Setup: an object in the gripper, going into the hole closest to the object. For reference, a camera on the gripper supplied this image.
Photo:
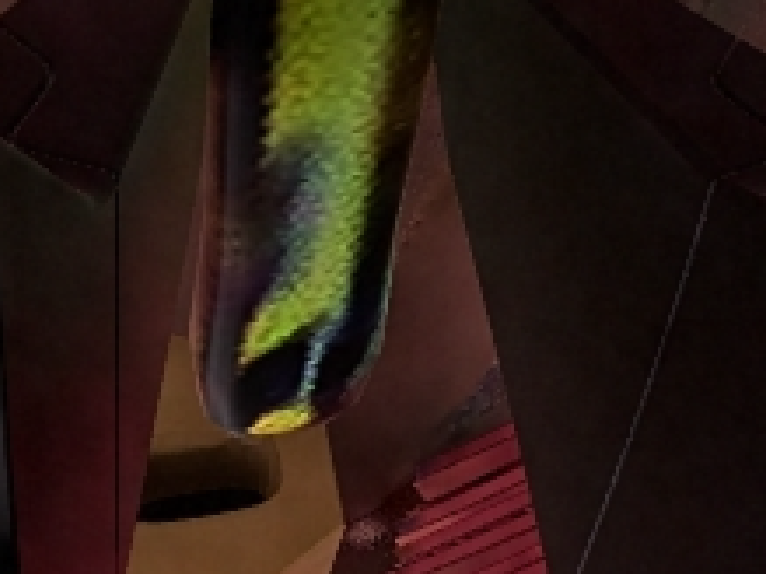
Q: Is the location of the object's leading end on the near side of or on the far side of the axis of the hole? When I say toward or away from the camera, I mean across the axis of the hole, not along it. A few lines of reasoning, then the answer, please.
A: Leading end at [275, 416], hole at [195, 472]
Gap along the axis ≈ 16.4 mm
Pushed straight in, it lands at [270, 459]
Its miss has a component of 14.0 px to the far side
Scale that way ≈ 7.69 px/mm
Offset = 14.0 / 7.69 = 1.8 mm
Final answer: far side
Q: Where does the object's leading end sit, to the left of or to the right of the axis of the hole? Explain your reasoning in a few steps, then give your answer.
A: Leading end at [275, 416], hole at [195, 472]
Gap along the axis ≈ 16.4 mm
Pushed straight in, it lands at [270, 459]
Its miss has a component of 75.2 px right
Scale that way ≈ 8.33 px/mm
Offset = 75.2 / 8.33 = 9.0 mm
Final answer: right
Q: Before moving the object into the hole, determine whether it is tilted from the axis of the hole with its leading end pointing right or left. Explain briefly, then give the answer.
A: Leading end at [275, 416]
50 mm back along its center line: [316, 95]
If it were straight, that would be at [296, 211]
The difference has a component of 22.8 px right
At about 12.24 px/mm, that's 22.8 / 12.24 = 1.9 mm
Its back end leans asin(1.9 / 50) = 2° that way, so its leading end points left
Final answer: left
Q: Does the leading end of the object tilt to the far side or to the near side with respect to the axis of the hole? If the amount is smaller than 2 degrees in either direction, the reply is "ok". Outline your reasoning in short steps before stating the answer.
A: If it were straight, the object would be seen about 19° from end-on
It's seen about 33° from end-on
Its back end leans 33 - 19 = 14° to the far side, so its leading end points to the near side
Final answer: near side
